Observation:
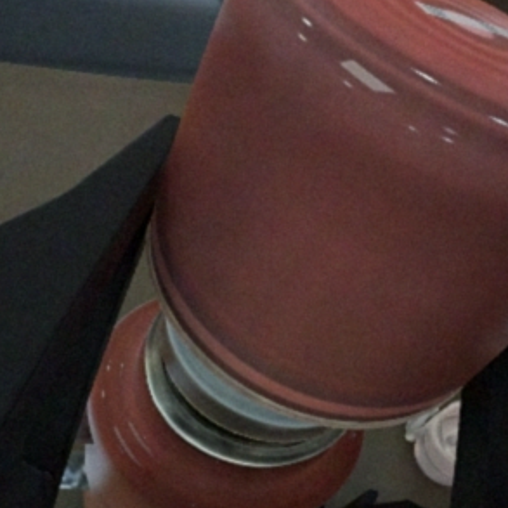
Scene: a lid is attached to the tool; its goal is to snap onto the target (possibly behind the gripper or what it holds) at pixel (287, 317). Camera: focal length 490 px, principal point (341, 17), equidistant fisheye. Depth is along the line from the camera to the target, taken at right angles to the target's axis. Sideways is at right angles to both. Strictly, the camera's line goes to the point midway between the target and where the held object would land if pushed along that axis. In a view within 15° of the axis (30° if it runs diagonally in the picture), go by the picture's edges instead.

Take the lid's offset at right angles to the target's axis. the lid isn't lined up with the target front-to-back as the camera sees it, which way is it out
forward, toward the camera
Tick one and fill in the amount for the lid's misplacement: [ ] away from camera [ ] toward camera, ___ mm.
Toward camera, 4.3 mm
